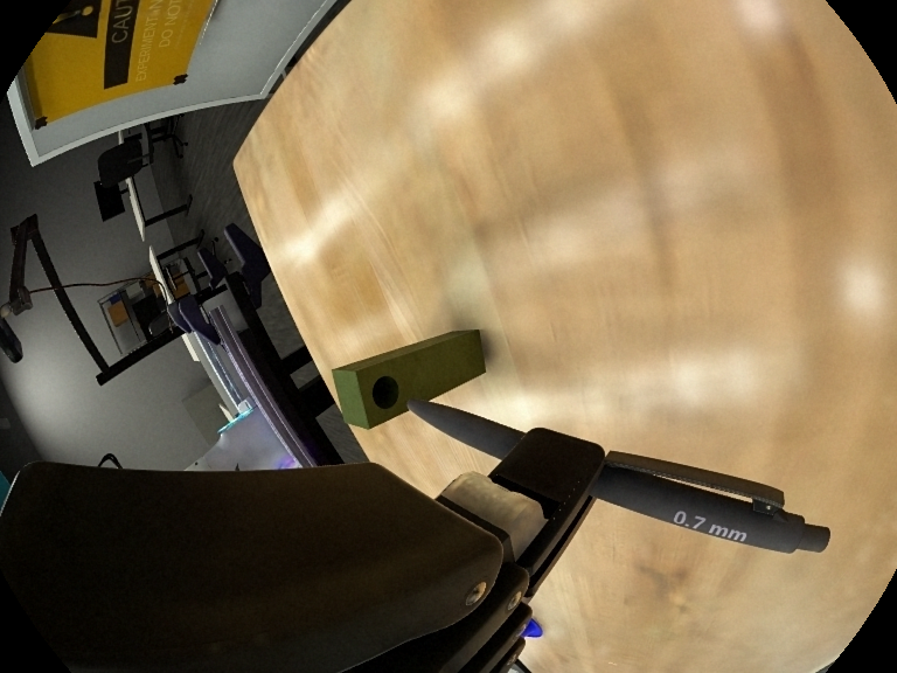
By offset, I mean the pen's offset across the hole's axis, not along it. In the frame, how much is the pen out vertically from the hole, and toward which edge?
2.9 mm, toward the bottom edge

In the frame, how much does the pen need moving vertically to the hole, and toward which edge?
2.9 mm, toward the top edge

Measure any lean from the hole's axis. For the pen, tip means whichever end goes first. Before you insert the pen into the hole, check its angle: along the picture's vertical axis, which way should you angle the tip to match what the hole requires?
Down

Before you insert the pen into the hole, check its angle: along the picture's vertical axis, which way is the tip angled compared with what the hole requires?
Up

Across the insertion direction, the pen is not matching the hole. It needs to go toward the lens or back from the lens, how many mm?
Toward the lens, 2.4 mm.

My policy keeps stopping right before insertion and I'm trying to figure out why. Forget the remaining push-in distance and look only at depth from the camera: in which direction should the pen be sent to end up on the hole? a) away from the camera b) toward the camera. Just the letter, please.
b

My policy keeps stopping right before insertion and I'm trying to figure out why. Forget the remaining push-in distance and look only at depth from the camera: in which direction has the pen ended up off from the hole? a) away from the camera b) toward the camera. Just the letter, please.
a
